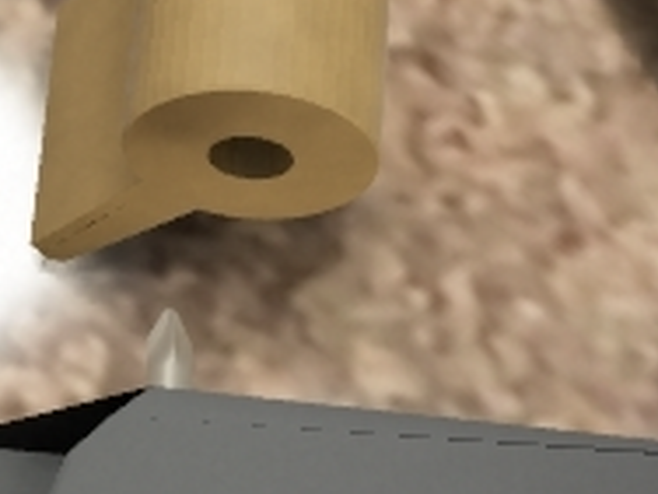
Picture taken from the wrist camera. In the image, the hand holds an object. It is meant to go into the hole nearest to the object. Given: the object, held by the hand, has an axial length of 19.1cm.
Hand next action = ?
Swing the object's tail end 3.2 degrees left and 17.1 degrees farther from the camera, pivoting on its leading end. Shift the object 7.7 mm right and 5.7 mm farther from the camera. Then push it straight in.

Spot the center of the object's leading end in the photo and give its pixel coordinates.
[170, 311]

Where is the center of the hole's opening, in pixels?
[250, 158]

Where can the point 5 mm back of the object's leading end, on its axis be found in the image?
[170, 344]

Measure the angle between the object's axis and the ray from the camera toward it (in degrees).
47.9

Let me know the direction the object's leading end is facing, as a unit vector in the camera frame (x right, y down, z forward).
[-0.03, -0.79, 0.61]

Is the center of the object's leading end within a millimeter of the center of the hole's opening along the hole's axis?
No

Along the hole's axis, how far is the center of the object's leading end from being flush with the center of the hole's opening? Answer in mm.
23.7 mm

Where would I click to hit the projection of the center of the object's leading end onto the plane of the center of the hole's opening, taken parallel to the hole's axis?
[187, 128]

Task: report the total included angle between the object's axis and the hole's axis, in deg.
17.4
